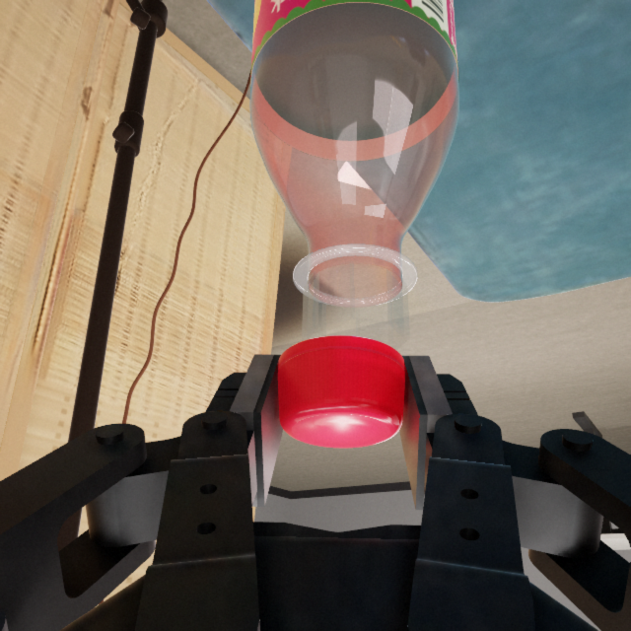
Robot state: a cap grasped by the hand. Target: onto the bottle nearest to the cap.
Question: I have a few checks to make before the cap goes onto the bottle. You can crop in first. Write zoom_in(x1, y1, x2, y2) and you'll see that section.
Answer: zoom_in(230, 240, 440, 450)
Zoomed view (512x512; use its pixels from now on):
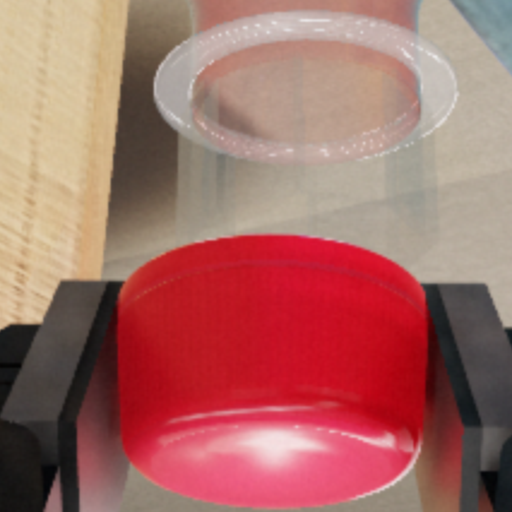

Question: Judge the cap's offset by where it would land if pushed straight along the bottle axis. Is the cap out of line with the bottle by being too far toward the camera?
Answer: No

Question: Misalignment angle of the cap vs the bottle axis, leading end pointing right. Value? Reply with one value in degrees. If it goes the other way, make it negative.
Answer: 0

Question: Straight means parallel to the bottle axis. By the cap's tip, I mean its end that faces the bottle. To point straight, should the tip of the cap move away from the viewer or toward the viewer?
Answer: toward
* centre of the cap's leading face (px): (272, 303)
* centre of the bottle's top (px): (306, 244)
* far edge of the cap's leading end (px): (273, 364)
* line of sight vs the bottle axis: 67°
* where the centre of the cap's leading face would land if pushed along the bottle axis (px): (272, 270)
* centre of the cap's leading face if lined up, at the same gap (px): (306, 279)
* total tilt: 5°
